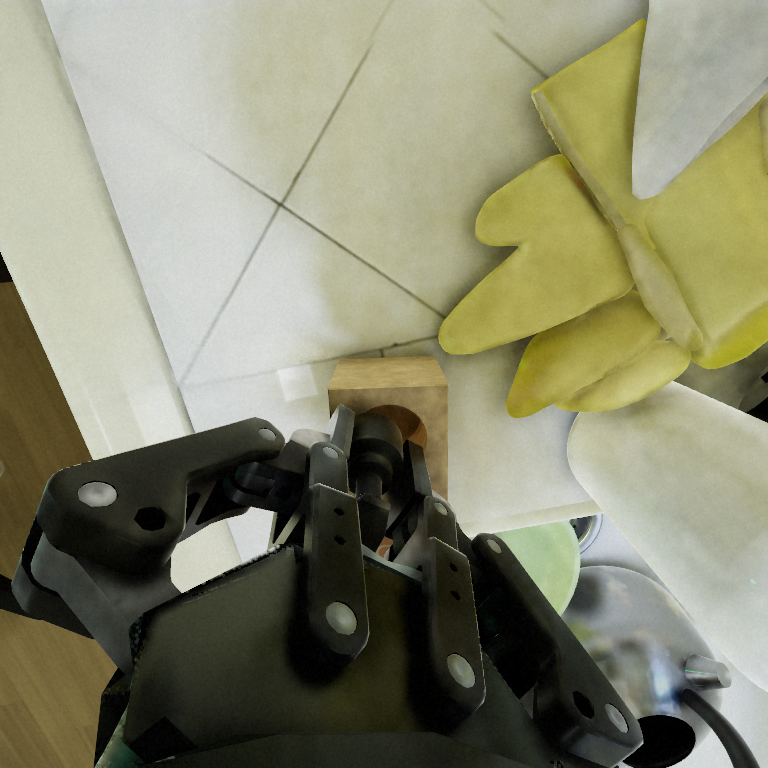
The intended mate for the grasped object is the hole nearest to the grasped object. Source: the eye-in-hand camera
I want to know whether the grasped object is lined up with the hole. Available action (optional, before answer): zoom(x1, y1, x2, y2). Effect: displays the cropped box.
zoom(250, 350, 480, 580)
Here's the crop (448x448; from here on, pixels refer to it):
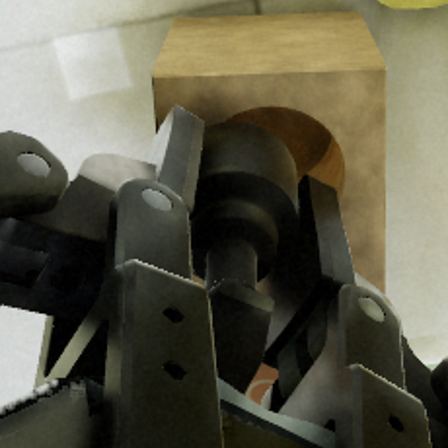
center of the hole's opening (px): (271, 175)
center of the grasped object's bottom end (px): (234, 177)
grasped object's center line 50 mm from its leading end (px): (224, 326)
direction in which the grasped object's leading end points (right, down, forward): [0.00, -0.35, 0.94]
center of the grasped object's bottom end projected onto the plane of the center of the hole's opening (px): (234, 172)

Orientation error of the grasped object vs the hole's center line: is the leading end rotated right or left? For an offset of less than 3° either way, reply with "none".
none

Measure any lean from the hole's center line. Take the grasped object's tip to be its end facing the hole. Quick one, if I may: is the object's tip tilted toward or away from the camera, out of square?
Toward

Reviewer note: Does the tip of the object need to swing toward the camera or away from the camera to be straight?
The tip needs to swing 3° away from the camera.

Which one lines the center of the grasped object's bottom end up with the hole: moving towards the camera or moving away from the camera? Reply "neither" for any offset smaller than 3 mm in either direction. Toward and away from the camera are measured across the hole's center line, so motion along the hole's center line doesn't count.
neither

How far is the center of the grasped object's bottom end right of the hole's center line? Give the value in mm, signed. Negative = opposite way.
-8.0
